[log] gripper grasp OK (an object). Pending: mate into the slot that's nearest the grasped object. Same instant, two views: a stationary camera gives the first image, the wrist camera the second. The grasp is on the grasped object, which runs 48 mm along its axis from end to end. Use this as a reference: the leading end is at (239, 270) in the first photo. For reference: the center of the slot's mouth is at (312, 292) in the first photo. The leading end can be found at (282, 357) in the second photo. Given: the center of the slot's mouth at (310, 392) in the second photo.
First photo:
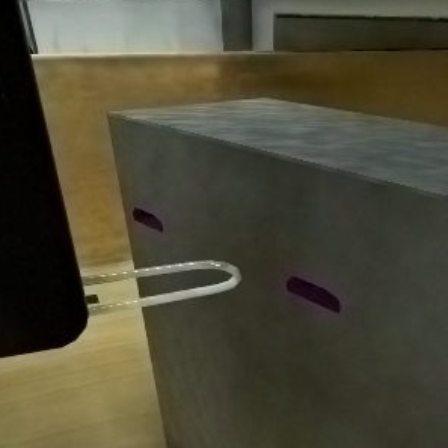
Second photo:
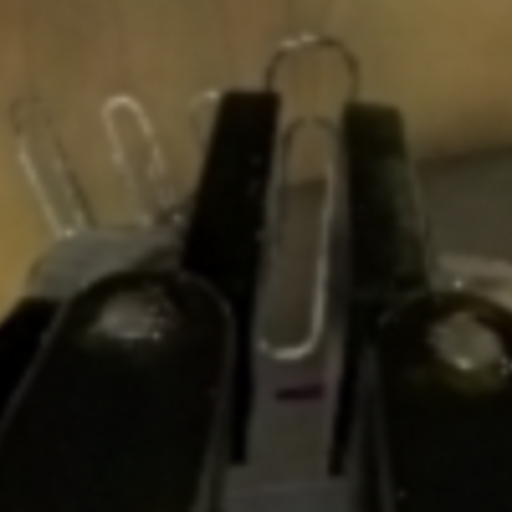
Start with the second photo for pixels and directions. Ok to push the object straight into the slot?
No. Tilt the object's tail end 16.9 deg left and 4.0 deg farther from the camera, pivoting on its leading end. Shift the object 2.5 mm right and 6.8 mm farther from the camera. Then push it straight in.
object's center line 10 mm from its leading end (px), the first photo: (161, 283)
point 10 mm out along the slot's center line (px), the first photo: (262, 311)
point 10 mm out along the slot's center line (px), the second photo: (296, 344)
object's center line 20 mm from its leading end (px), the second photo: (293, 240)
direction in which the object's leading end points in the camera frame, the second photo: [-0.08, 0.88, 0.48]
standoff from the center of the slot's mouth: 14.4 mm
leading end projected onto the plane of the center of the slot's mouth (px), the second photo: (304, 428)
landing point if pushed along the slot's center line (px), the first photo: (319, 246)
